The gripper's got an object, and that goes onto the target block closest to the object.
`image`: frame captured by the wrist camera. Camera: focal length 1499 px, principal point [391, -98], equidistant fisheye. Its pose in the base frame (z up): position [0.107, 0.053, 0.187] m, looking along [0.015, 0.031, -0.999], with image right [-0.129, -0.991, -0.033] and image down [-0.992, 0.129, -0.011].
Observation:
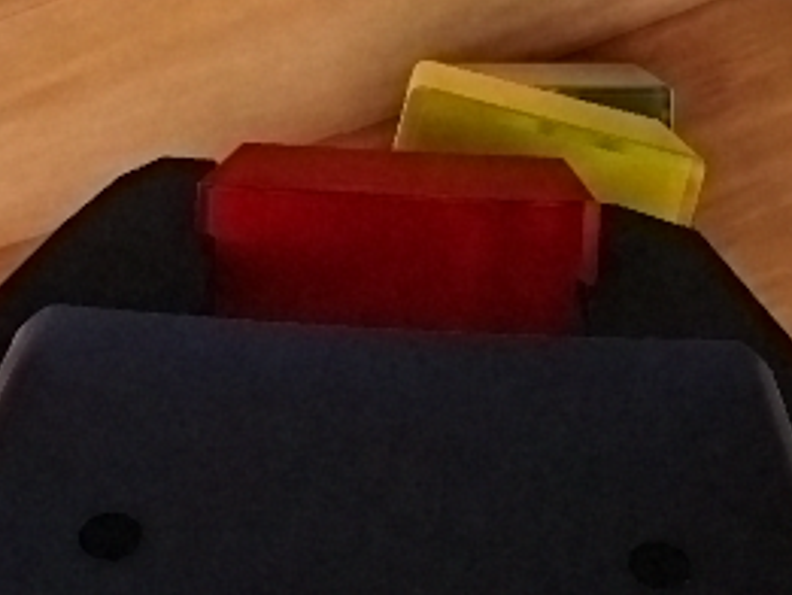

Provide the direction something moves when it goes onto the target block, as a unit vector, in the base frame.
[0.00, 0.00, -1.00]
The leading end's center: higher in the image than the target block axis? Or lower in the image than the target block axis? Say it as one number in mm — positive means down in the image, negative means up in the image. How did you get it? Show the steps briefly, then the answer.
Leading end at [395, 301], target block at [521, 271]
Gap along the axis ≈ 3.9 mm
Pushed straight on, it lands at [396, 290]
Its miss has a component of 19.4 px down in the image
Scale that way ≈ 10.32 px/mm
Offset = 19.4 / 10.32 = 1.9 mm
Final answer: 1.9
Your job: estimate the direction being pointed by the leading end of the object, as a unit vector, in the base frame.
[-0.04, 0.02, -1.00]
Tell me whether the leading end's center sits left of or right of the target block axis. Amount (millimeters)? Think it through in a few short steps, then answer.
Leading end at [395, 301], target block at [521, 271]
Gap along the axis ≈ 3.9 mm
Pushed straight on, it lands at [396, 290]
Its miss has a component of 125.0 px left
Scale that way ≈ 10.73 px/mm
Offset = 125.0 / 10.73 = 11.6 mm
Final answer: left, 11.6 mm
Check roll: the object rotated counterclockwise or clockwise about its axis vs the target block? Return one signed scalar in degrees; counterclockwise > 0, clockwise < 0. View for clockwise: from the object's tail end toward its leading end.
12
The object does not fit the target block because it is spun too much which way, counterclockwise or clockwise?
counterclockwise
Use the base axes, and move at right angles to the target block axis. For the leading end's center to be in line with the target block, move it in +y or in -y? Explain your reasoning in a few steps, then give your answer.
Move right ≈ 11.7 mm, along [-0.13, -0.99, 0.00]
Move down in the image ≈ -1.9 mm, along [-0.99, 0.13, 0.00]
y: 11.7 × -0.99 + -1.9 × 0.13 = -11.8 mm
Final answer: -y
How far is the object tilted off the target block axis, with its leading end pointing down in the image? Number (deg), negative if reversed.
2
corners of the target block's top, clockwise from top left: [412, 83], [712, 160], [625, 447], [332, 375]
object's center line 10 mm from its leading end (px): [394, 325]
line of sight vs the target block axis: 14°
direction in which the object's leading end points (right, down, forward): [0.01, 0.05, 1.00]
